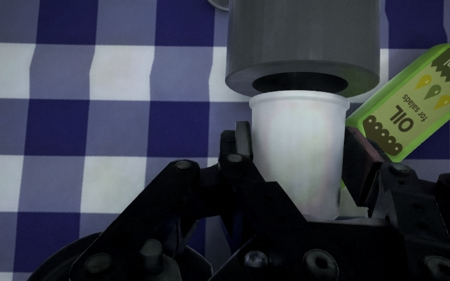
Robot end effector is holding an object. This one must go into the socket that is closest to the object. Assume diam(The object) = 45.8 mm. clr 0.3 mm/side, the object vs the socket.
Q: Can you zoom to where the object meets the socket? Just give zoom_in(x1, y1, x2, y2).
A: zoom_in(170, 10, 420, 260)
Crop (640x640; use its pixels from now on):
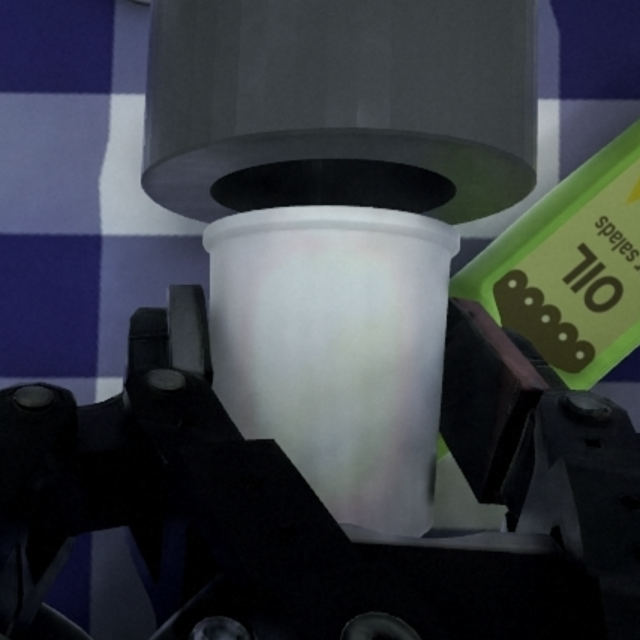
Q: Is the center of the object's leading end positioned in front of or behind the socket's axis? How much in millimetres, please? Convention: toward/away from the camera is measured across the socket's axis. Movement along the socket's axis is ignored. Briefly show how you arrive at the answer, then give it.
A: Leading end at (327, 237), socket at (329, 195)
Gap along the axis ≈ 10.1 mm
Pushed straight in, it lands at (329, 183)
Its miss has a component of 11.3 px toward the viewer
Scale that way ≈ 1.43 px/mm
Offset = 11.3 / 1.43 = 7.9 mm
Final answer: in front, 7.9 mm
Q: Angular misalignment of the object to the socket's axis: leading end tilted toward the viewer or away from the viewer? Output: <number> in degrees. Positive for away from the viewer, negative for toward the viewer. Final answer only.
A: 0
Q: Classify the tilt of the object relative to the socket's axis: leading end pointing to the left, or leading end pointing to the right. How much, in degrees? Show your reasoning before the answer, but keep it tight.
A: Leading end at (327, 237)
30 mm back along its center line: (321, 400)
If it were straight, that would be at (322, 400)
The difference has a component of 1.1 px to the left
At about 5.67 px/mm, that's 1.1 / 5.67 = 0.2 mm
Its back end leans asin(0.2 / 30) = 0° that way
Final answer: 0°
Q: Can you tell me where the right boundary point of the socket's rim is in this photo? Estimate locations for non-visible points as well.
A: (455, 195)
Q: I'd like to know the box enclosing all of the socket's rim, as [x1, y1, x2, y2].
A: [209, 158, 456, 222]
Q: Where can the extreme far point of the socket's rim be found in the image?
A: (328, 223)
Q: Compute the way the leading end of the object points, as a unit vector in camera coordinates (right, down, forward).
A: [0.06, -0.99, 0.11]
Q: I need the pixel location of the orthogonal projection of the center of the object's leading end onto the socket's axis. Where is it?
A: (327, 246)
